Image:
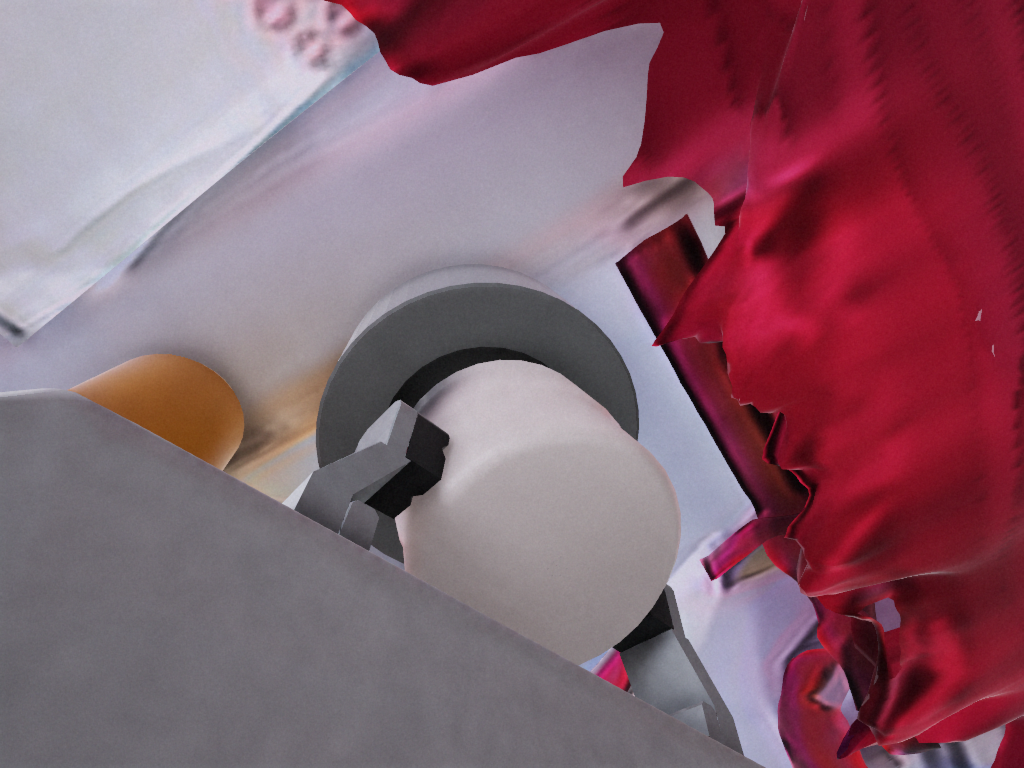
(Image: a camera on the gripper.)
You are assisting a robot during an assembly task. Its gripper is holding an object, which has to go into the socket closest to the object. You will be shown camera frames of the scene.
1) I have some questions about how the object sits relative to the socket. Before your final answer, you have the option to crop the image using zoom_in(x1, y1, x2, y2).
zoom_in(330, 250, 700, 620)
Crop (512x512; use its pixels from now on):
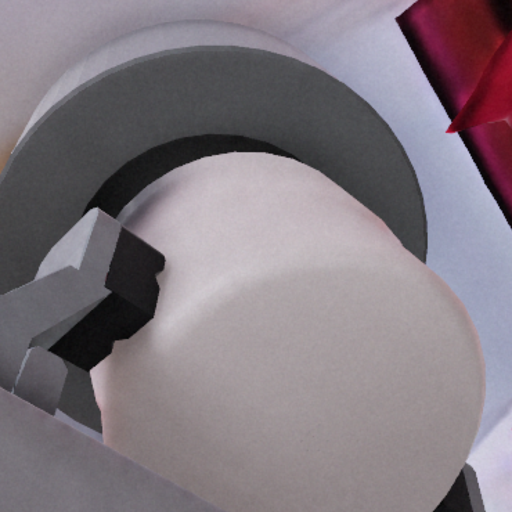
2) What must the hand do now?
Swing the object's back end 6 degrees left, pivoting on its leading end. Move the object 4.4 mm left and 1.3 mm farther from the camera. Then guide it straight in.
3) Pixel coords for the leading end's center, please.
(238, 297)
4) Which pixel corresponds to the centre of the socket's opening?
(214, 270)
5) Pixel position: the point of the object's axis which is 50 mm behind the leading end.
(303, 419)
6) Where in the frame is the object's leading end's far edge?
(268, 419)
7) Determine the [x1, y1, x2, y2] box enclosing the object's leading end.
[86, 152, 376, 426]
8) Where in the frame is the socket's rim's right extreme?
(350, 236)
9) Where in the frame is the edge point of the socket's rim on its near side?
(181, 137)
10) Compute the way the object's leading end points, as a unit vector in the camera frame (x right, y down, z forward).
[-0.24, -0.28, 0.93]
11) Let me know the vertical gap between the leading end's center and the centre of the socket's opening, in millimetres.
19.2 mm
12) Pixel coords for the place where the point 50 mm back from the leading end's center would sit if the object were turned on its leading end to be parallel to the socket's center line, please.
(276, 436)
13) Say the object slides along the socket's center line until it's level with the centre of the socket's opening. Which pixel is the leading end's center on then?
(229, 262)
